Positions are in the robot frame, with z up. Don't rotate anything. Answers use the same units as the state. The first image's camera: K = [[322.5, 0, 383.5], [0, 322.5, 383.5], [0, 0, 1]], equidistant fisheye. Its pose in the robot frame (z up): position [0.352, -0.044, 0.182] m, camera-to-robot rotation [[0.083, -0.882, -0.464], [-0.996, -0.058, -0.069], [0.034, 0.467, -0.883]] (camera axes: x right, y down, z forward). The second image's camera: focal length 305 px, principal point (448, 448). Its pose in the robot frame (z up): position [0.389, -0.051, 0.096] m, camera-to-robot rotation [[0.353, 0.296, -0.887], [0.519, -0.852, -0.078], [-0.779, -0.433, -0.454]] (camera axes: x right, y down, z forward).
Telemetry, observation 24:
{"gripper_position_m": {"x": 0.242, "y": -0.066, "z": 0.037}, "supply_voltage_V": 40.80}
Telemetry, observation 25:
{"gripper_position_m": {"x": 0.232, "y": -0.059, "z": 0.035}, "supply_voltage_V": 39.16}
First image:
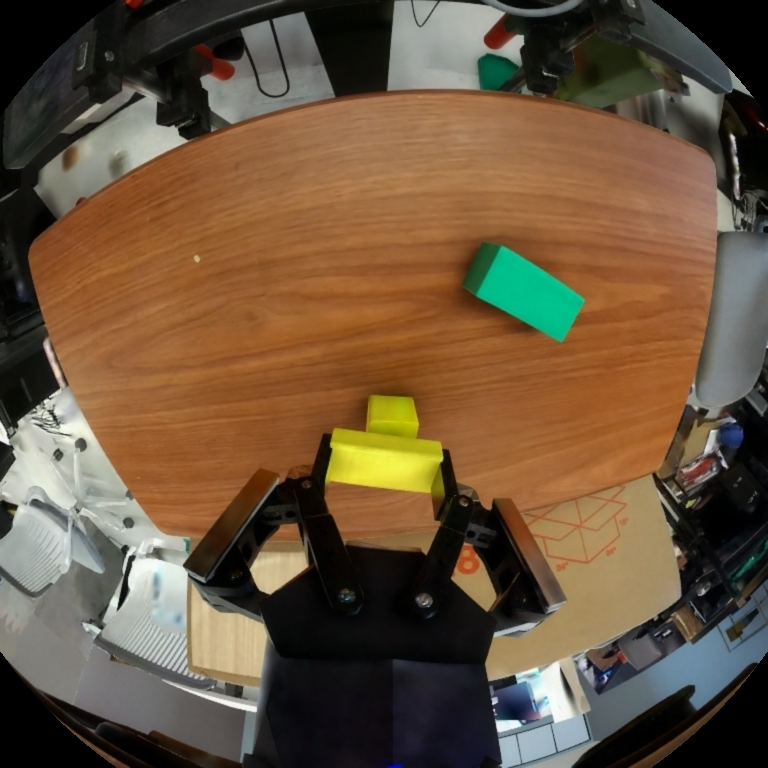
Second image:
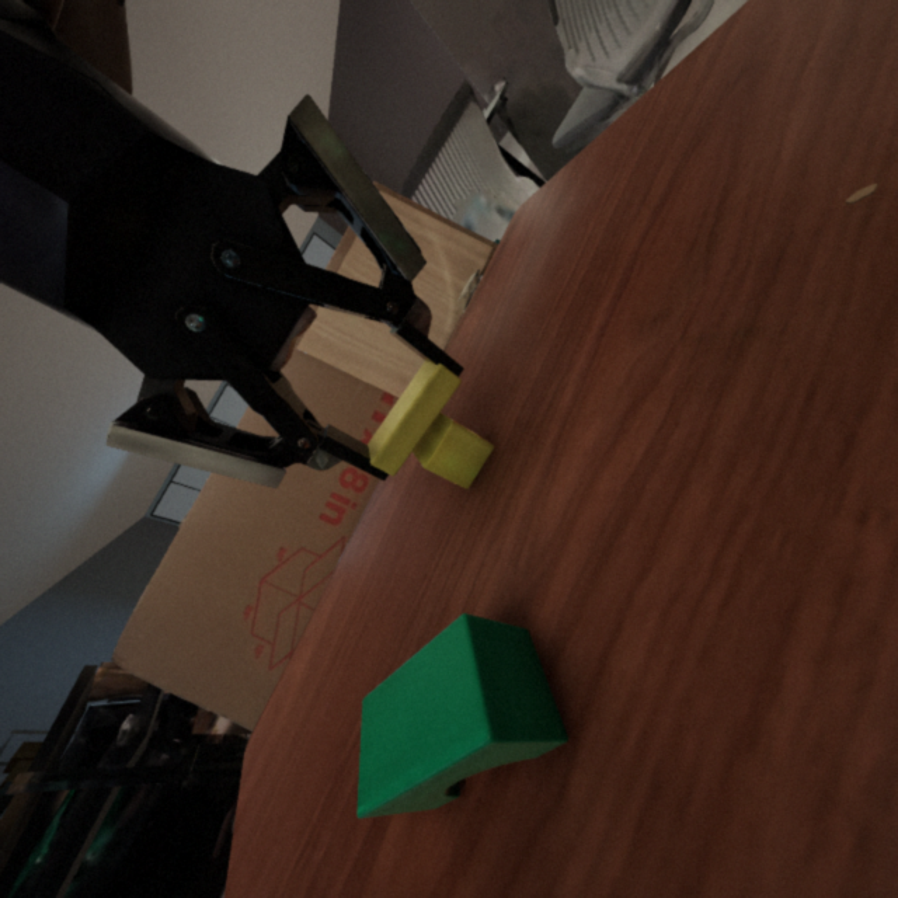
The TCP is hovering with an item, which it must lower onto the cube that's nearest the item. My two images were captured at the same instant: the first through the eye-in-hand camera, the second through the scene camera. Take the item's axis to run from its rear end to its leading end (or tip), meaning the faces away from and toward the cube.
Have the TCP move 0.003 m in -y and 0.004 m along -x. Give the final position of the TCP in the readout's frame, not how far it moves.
{"x": 0.228, "y": -0.062, "z": 0.035}
